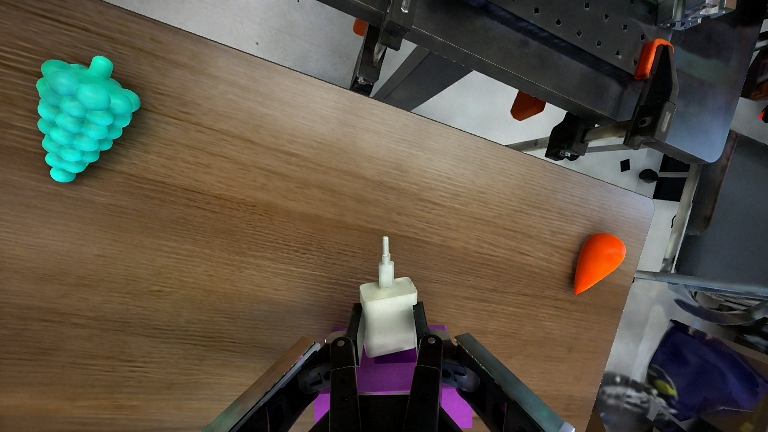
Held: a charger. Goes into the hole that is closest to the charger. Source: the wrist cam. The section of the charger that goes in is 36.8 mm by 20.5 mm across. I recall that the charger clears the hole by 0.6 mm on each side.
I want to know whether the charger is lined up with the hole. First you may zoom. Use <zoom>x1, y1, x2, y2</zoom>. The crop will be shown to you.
<zoom>290, 200, 520, 430</zoom>
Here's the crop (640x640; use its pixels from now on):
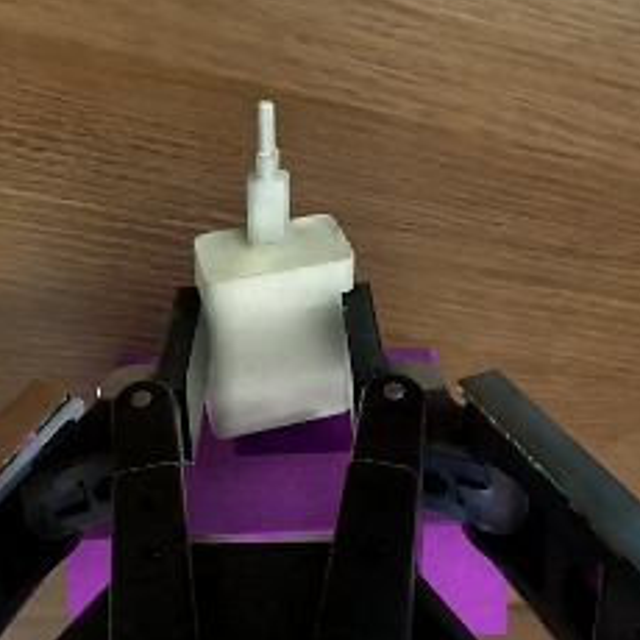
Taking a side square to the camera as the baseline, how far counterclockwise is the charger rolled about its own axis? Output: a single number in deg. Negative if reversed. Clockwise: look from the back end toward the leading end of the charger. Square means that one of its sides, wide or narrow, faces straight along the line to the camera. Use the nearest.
14
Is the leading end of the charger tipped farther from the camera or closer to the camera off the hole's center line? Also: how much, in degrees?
13° farther
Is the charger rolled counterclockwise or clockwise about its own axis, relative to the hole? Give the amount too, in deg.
12° counterclockwise
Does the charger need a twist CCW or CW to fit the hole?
It needs a 12° twist CW.
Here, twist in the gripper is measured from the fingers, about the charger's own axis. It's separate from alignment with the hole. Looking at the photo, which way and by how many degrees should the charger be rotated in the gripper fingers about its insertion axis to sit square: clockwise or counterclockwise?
clockwise, 15°
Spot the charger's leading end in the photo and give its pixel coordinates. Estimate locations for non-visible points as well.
[275, 422]
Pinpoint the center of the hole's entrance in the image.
[301, 427]
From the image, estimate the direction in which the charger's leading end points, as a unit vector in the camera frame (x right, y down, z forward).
[0.02, 0.93, 0.36]
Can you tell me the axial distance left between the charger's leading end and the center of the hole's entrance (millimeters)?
2.7
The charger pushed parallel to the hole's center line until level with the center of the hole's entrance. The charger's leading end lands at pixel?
[276, 431]
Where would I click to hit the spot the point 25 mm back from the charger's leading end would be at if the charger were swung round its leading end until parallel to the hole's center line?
[273, 335]
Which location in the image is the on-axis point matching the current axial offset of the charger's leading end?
[301, 418]
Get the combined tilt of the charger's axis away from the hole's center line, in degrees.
13
